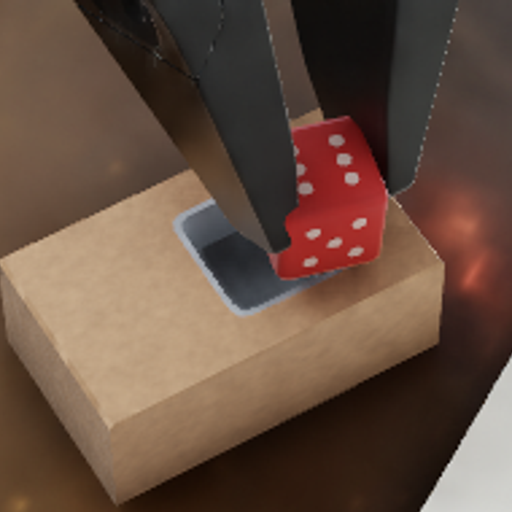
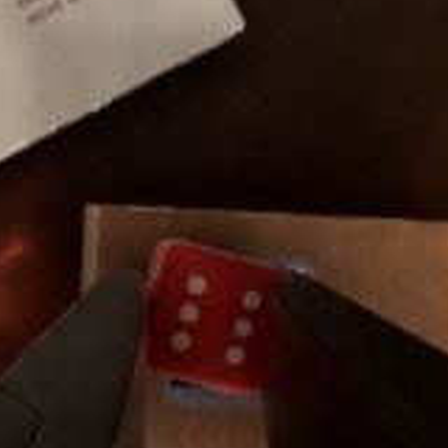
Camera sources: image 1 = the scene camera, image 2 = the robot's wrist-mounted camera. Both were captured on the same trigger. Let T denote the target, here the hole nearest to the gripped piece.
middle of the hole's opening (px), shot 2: (239, 333)
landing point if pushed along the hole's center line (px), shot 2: (195, 308)
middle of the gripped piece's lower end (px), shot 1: (313, 231)
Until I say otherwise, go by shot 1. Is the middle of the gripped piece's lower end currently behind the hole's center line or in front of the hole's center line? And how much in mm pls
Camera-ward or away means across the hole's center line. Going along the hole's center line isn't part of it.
0.6 mm behind
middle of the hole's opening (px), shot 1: (263, 240)
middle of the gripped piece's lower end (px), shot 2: (197, 309)
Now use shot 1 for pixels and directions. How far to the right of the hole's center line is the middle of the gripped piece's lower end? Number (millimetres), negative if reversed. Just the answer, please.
6.4
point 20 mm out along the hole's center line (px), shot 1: (263, 145)
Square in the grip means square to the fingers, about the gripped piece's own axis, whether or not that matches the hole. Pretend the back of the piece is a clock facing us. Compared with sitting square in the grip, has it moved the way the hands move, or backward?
It has moved the way the hands move, 16.7°.
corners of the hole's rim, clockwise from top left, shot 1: (174, 221), (285, 168), (353, 259), (240, 314)
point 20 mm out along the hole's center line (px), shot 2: (285, 358)
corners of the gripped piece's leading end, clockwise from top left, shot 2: (157, 236), (268, 268), (236, 381), (123, 351)
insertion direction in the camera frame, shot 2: [-0.06, 0.03, 1.00]
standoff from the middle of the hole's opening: 1.3 mm
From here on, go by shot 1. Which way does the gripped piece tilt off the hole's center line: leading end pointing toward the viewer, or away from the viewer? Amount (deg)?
0.4° toward
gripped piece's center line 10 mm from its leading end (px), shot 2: (210, 317)
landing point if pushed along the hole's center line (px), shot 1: (313, 237)
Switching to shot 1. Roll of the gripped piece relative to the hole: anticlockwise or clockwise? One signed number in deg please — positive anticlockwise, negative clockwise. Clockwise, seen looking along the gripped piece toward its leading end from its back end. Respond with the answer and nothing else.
-13.2
